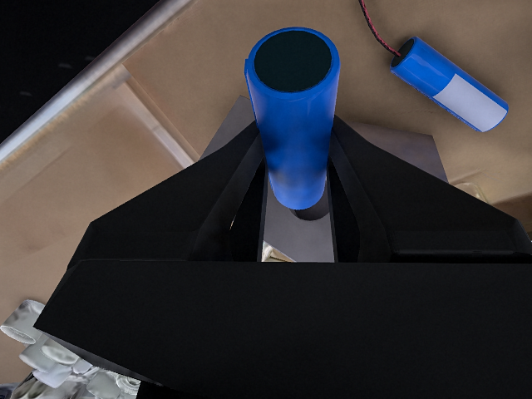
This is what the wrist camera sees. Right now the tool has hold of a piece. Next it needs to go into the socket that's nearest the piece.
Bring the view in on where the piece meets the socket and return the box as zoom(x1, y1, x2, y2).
zoom(150, 70, 400, 320)
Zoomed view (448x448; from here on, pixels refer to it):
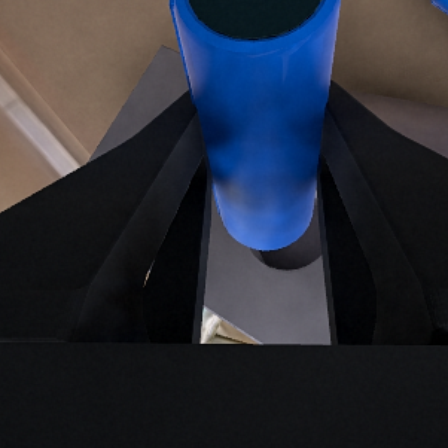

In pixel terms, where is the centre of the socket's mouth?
(287, 226)

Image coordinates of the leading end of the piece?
(265, 209)

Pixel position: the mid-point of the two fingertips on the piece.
(263, 110)

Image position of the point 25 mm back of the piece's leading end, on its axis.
(262, 161)

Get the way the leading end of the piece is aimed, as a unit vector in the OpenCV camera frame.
[0.11, 0.36, 0.93]

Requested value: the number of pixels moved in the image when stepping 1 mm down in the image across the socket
3.3

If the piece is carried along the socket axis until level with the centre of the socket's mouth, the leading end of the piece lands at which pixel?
(291, 241)

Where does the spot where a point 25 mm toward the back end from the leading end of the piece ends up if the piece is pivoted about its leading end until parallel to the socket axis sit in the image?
(237, 175)

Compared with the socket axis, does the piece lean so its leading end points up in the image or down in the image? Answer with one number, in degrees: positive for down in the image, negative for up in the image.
+6

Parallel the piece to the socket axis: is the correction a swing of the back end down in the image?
Yes

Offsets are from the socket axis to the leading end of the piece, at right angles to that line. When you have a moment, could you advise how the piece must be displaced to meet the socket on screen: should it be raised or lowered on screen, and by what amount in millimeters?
Raised, 4.8 mm

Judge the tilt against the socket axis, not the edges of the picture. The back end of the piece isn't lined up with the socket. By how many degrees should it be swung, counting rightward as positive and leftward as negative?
-12°

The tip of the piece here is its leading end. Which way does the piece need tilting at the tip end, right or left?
Right
